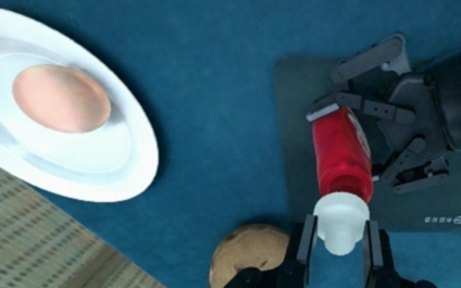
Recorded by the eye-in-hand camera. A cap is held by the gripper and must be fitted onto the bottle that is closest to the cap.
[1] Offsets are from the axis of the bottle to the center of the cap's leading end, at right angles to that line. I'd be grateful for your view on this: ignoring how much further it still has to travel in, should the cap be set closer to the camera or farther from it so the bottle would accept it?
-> closer
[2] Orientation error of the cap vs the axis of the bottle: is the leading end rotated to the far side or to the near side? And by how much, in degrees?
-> 3° to the near side
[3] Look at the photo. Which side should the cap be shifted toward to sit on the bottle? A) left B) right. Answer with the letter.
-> B
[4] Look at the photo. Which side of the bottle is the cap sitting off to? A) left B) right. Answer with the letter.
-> A
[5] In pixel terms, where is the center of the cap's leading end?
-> (341,213)
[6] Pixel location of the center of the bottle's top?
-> (347,200)
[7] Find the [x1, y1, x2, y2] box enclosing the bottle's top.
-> [326, 183, 367, 215]
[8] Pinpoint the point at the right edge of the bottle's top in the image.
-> (367,199)
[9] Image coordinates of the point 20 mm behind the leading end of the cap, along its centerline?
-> (340,234)
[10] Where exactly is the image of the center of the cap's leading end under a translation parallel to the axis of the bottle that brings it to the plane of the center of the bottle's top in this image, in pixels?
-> (341,203)
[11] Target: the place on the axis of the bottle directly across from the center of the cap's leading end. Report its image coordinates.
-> (348,210)
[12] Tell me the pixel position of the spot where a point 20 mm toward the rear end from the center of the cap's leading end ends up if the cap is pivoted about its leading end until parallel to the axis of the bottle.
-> (342,233)
